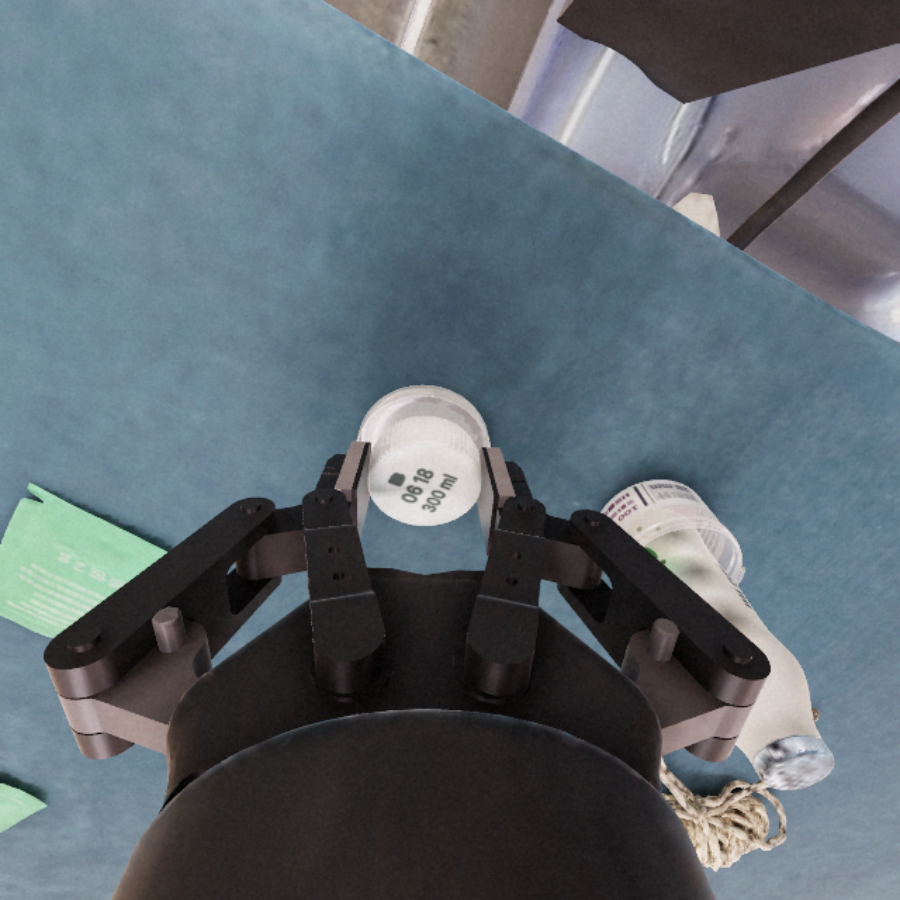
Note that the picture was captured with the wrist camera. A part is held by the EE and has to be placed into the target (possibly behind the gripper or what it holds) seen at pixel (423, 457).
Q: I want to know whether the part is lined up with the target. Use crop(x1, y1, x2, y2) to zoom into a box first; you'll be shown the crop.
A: crop(190, 190, 570, 570)
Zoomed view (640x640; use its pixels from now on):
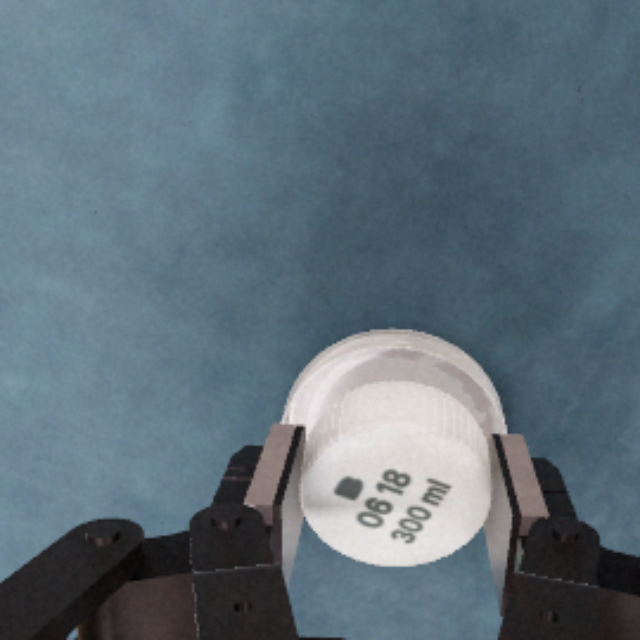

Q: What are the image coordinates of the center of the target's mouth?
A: (393, 451)

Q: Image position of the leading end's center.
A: (397, 451)

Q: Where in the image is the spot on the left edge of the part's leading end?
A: (310, 449)

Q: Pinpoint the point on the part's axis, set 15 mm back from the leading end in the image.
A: (395, 496)

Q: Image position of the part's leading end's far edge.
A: (396, 514)

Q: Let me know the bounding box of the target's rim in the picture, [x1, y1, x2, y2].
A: [282, 348, 504, 541]

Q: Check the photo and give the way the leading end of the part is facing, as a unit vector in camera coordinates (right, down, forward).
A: [-0.02, -0.62, 0.79]

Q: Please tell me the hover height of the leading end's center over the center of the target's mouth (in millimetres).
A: 26.7 mm

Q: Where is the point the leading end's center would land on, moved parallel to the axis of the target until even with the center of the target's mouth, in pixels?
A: (398, 398)

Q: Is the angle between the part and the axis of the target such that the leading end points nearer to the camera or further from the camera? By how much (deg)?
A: nearer, 9°

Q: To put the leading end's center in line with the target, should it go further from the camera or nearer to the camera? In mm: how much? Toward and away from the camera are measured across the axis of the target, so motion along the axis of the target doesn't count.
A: further, 15.4 mm

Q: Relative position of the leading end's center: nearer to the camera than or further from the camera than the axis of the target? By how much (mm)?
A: nearer, 15.4 mm
